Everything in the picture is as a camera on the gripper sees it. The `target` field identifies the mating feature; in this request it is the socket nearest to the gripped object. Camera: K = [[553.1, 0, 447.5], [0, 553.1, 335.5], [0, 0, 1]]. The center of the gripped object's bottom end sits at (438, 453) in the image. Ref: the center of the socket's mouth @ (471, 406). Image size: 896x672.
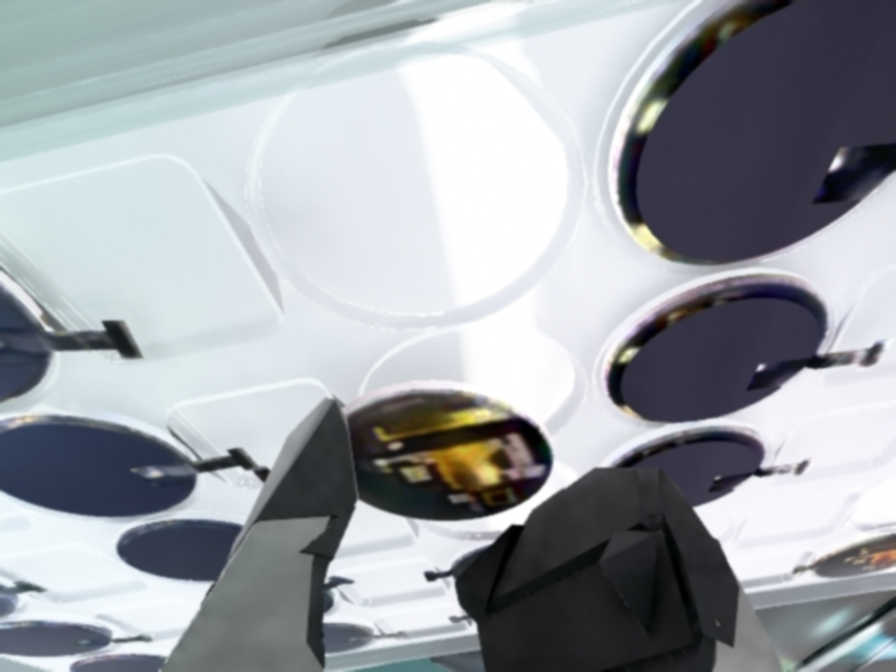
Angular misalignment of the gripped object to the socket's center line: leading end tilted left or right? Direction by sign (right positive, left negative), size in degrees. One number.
7
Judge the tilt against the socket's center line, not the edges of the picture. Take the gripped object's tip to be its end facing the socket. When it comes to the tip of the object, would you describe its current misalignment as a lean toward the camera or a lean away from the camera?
Away
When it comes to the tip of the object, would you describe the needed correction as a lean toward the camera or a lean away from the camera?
Toward
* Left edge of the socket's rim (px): (359, 419)
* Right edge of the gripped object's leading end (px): (552, 451)
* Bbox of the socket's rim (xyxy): [359, 331, 583, 463]
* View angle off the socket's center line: 55°
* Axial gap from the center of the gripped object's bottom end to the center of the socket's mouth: 11 mm
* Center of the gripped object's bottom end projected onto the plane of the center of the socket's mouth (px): (434, 407)
